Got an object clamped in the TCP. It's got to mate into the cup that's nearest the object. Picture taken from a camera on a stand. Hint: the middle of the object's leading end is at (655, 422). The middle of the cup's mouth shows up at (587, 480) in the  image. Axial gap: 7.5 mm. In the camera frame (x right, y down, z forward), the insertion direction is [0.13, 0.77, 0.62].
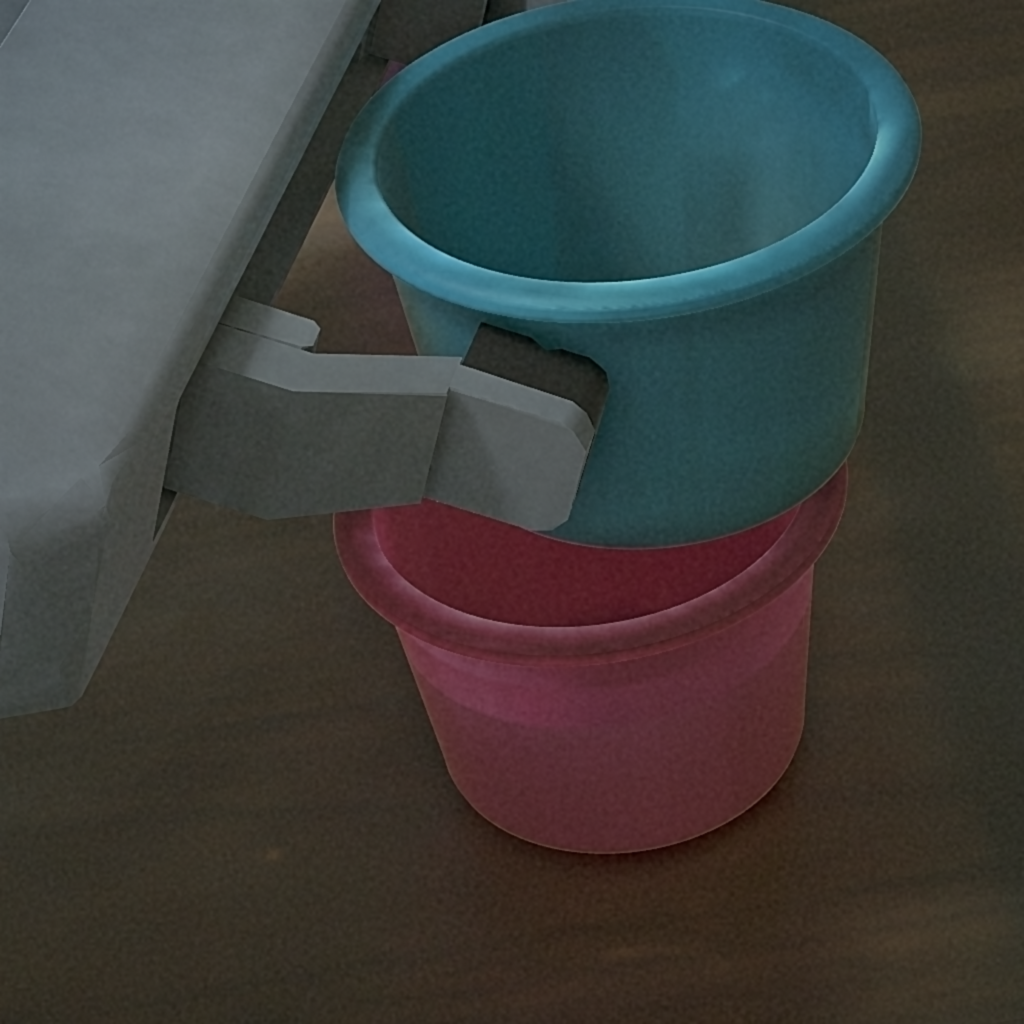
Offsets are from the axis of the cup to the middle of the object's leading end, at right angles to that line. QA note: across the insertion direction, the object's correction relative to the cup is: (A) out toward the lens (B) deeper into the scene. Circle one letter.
A
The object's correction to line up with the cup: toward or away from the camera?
Toward
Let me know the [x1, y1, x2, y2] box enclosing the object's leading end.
[447, 302, 863, 553]
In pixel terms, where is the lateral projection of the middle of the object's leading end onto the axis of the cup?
(580, 437)
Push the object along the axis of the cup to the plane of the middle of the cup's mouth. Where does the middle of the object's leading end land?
(660, 465)
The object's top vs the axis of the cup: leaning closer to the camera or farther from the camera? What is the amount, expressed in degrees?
0.6 degrees farther
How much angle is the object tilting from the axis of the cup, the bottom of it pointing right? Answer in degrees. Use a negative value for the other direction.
-1.2
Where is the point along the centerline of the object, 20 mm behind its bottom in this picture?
(642, 301)
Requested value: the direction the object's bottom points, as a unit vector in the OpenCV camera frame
[0.11, 0.78, 0.61]
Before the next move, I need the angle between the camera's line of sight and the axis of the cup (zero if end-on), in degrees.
52.0
